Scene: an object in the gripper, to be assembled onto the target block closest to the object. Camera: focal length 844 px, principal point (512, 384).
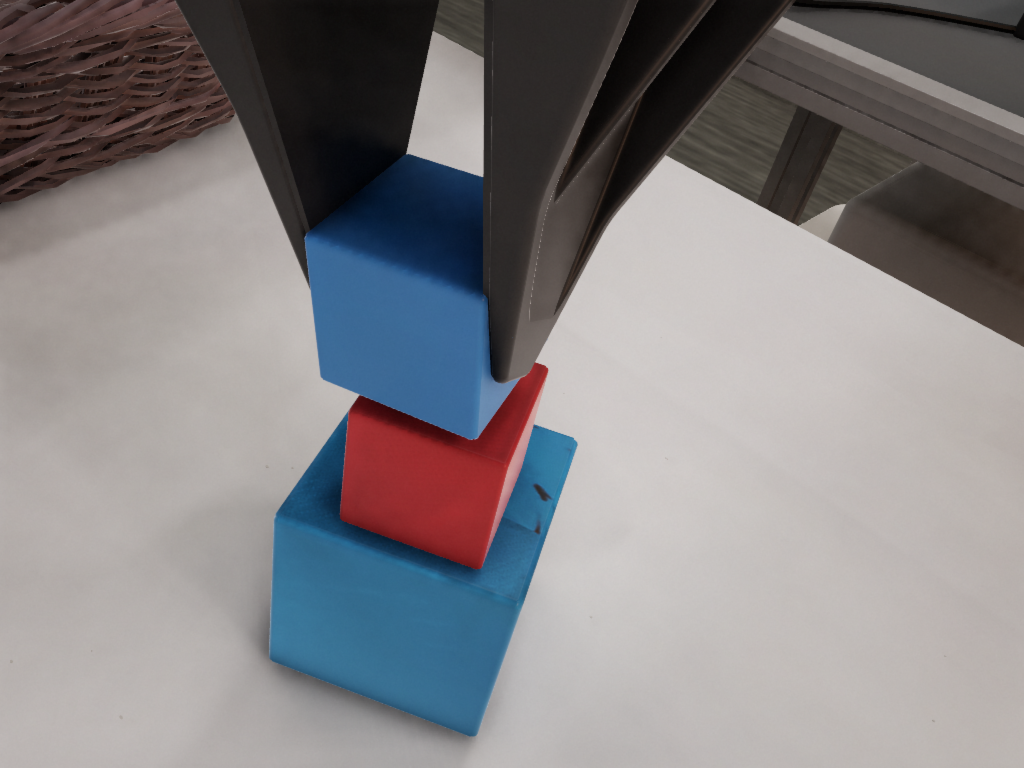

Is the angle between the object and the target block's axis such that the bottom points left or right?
right
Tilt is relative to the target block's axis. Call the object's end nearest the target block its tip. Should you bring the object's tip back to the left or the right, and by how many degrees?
The left, 7°
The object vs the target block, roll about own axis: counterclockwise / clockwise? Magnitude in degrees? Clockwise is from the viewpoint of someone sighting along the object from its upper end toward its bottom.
9 deg clockwise
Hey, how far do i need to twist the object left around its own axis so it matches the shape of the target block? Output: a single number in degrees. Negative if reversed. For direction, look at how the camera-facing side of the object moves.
-9
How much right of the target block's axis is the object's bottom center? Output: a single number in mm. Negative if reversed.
-3.8
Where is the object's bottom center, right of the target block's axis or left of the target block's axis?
left
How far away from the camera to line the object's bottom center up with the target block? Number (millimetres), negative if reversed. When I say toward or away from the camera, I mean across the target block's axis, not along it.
0.9
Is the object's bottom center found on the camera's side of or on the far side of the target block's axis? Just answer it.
camera's side
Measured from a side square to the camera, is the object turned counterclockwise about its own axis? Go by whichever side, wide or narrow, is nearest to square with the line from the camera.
no
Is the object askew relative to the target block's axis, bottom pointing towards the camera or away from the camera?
away
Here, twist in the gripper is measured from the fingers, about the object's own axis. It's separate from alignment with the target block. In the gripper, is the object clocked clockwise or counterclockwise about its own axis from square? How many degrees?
1 deg counterclockwise
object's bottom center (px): (438, 359)
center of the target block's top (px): (455, 386)
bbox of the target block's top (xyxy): [345, 317, 551, 467]
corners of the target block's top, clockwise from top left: (411, 317), (551, 365), (508, 467), (345, 410)
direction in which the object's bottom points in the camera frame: [-0.08, 0.72, 0.69]
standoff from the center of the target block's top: 6.0 mm
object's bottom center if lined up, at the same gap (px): (460, 360)
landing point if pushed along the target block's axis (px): (433, 385)
